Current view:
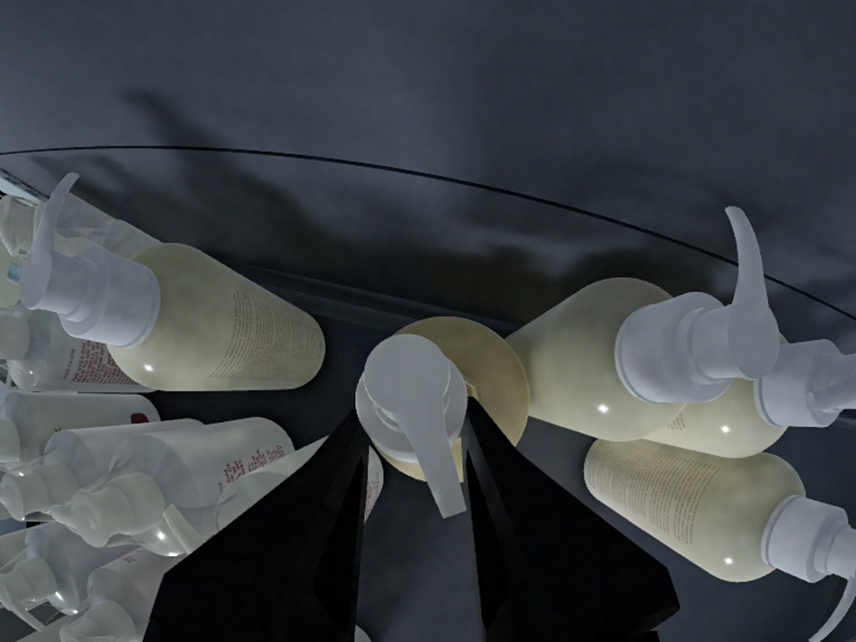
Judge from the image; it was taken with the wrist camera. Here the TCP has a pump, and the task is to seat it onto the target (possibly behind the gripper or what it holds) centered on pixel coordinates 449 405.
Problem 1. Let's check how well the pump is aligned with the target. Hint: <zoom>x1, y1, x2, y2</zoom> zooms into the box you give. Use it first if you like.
<zoom>320, 340, 540, 560</zoom>
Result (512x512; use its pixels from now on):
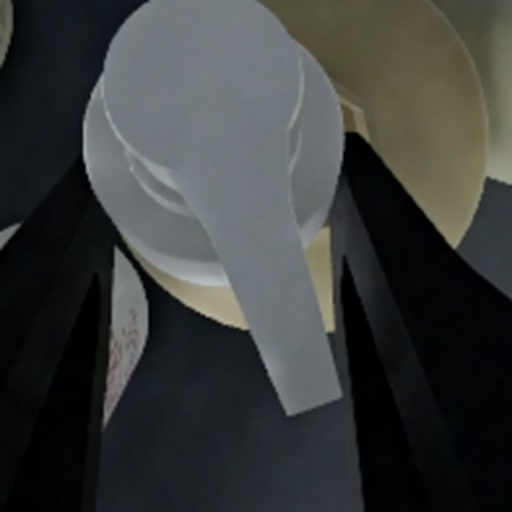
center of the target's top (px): x=301, y=153
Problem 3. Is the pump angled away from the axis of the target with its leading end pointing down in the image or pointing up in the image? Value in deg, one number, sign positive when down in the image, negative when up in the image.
17
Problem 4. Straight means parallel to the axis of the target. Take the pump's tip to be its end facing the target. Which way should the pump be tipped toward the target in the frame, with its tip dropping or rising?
rising
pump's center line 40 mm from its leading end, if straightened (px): x=197, y=209
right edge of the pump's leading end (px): x=334, y=173
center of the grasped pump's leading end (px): x=220, y=173
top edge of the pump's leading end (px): x=222, y=65
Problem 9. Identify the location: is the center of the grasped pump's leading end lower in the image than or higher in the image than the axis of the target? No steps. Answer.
lower
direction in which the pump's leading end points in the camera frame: [0.01, 0.44, 0.90]
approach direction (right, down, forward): [0.02, 0.15, 0.99]
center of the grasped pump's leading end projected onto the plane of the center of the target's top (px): x=224, y=166
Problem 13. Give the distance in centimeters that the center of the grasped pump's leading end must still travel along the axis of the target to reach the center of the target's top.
Hard to tell from nearly end-on: about 0.2 to 1.6 cm. A side view would help.
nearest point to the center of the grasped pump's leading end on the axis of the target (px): x=304, y=159
